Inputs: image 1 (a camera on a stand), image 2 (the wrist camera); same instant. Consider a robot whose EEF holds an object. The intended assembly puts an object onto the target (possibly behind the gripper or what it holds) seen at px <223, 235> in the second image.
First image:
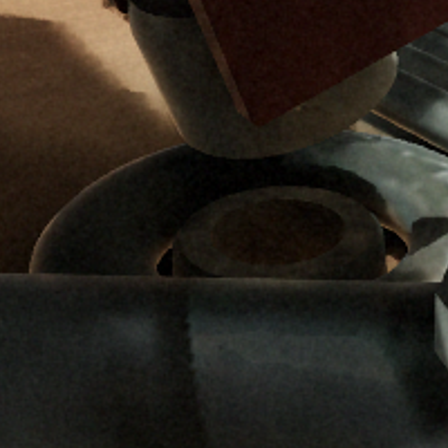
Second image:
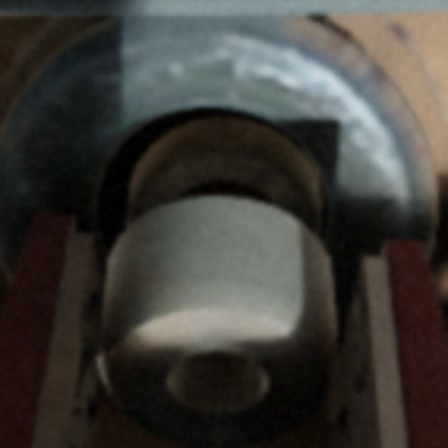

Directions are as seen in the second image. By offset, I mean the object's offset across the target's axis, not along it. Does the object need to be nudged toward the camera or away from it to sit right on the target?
Away from it
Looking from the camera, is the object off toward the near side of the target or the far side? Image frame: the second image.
Near side
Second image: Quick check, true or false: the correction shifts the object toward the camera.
False
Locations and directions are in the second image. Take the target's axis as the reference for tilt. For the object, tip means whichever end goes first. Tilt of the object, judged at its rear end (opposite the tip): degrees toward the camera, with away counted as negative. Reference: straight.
-17°
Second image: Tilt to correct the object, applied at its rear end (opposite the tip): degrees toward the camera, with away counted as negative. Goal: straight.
17°
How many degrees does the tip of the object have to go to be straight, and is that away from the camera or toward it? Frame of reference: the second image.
17°, away from the camera
